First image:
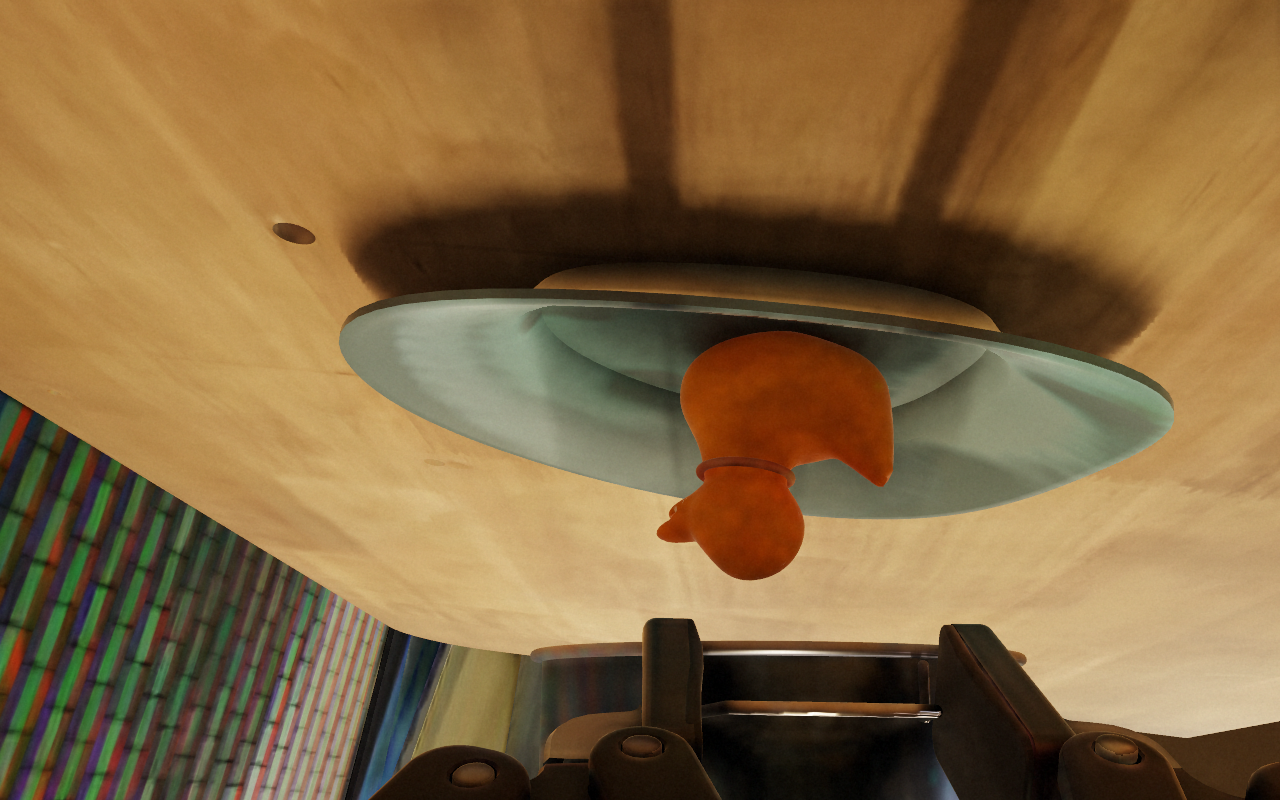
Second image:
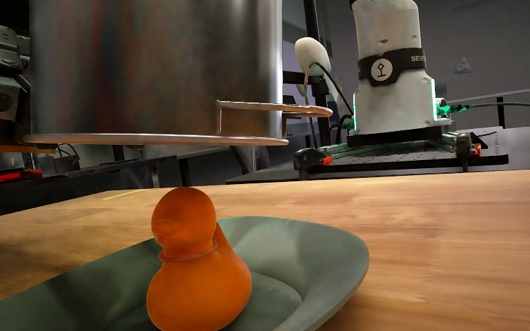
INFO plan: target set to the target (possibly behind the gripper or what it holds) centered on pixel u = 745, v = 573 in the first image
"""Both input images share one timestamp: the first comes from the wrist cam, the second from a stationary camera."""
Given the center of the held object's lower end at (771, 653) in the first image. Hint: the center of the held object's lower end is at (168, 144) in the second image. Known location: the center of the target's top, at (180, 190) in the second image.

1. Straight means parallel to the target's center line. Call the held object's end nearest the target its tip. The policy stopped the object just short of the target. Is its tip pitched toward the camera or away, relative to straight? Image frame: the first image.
Its tip is pitched toward the camera.
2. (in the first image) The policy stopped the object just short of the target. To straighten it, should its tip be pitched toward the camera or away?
Its tip should be pitched away from the camera.
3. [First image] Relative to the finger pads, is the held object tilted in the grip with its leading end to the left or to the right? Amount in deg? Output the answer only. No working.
0 deg
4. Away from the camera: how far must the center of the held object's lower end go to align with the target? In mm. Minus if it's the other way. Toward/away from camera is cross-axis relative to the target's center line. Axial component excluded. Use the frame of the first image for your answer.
+9.7
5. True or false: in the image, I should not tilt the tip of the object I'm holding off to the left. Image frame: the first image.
True
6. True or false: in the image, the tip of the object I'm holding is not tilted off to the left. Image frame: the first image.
False
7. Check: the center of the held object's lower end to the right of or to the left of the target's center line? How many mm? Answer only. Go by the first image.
6.8 mm right
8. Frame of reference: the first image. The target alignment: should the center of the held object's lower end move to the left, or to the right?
left
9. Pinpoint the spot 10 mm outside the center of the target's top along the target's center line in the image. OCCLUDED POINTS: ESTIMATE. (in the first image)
(741, 619)
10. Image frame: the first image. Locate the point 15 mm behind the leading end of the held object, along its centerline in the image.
(773, 732)
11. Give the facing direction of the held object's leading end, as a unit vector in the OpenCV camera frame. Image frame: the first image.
[0.01, -0.96, 0.28]
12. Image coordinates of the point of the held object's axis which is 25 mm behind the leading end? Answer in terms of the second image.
(167, 81)
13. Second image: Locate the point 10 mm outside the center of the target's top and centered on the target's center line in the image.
(176, 164)
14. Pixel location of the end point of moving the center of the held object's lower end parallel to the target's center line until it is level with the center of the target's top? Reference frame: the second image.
(174, 187)
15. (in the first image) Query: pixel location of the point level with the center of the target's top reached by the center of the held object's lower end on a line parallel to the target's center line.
(779, 566)
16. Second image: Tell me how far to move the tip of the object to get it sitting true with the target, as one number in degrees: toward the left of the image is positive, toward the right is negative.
-8°
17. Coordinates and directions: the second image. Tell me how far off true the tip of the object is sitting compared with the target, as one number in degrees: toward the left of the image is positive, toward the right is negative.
8°
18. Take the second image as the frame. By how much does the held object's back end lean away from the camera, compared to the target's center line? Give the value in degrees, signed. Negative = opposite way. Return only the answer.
+1
